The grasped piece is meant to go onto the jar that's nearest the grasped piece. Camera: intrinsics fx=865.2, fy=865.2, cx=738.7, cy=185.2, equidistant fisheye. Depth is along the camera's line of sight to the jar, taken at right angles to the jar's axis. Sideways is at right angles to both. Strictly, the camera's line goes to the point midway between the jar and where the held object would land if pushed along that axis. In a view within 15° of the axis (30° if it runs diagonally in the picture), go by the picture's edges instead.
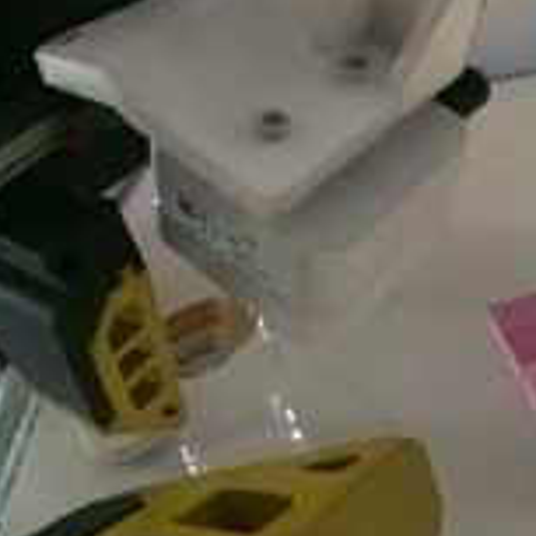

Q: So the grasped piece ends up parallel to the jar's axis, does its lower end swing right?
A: no
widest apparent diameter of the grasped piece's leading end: 133 px
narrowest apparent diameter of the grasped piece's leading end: 81 px
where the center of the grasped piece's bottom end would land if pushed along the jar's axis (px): (237, 421)
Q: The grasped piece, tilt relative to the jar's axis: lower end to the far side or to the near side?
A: far side
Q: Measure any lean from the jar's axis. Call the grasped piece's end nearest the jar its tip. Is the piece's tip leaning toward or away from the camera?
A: It's leaning away from the camera.
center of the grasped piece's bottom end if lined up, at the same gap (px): (213, 377)
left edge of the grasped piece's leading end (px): (158, 404)
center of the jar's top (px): (232, 422)
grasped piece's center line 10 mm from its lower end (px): (205, 348)
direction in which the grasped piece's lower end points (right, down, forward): [0.03, 0.86, 0.51]
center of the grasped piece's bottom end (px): (218, 376)
